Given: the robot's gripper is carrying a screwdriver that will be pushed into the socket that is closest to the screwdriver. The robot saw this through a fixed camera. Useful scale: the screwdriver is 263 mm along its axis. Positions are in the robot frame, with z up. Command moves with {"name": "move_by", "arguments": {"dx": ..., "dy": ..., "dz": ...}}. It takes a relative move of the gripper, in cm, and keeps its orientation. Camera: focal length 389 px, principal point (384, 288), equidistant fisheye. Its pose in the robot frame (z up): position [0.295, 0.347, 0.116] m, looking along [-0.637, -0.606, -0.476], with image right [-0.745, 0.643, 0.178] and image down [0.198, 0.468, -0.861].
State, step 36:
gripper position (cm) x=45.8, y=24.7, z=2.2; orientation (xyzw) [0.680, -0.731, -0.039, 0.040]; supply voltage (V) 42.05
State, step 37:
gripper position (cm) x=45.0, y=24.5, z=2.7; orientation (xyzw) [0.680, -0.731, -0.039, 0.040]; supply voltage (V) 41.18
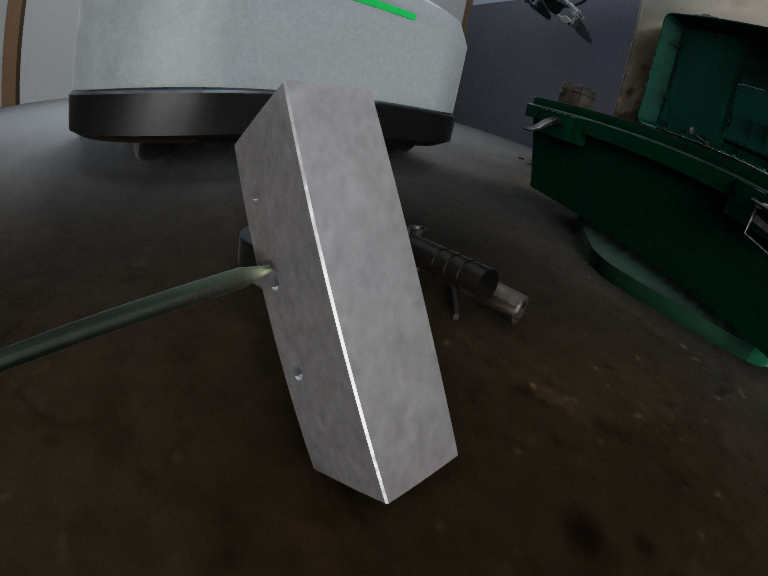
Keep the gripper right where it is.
{"name": "move_by", "arguments": {"dx": 0.0, "dy": 0.0, "dz": 0.0}}

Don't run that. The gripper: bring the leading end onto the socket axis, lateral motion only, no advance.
{"name": "move_by", "arguments": {"dx": 0.0, "dy": -0.3, "dz": -0.6}}
